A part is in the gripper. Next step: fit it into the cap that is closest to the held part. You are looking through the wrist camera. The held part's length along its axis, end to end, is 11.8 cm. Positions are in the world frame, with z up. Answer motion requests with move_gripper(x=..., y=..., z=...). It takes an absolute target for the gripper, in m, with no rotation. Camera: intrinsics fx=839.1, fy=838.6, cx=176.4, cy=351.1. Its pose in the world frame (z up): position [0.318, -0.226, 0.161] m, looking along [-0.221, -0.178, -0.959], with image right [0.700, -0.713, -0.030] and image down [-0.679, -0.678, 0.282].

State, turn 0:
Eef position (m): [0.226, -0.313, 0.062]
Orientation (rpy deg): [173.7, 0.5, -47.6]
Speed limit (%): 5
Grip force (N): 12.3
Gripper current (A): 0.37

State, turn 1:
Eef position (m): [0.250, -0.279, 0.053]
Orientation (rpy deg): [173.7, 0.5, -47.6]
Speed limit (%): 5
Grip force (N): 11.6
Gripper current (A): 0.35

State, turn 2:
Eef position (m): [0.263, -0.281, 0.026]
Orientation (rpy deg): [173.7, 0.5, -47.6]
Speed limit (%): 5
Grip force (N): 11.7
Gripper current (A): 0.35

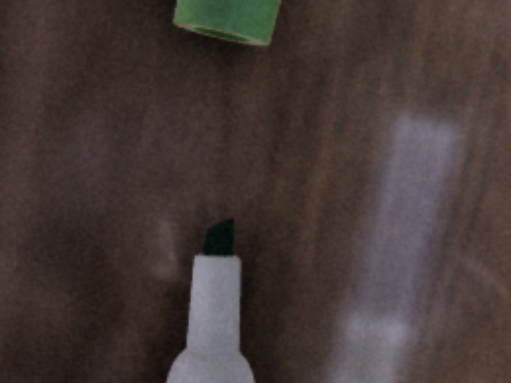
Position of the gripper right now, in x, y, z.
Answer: [0.263, -0.281, 0.026]

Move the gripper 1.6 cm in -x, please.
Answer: move_gripper(x=0.247, y=-0.281, z=0.026)

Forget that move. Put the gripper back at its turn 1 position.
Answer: move_gripper(x=0.250, y=-0.279, z=0.053)
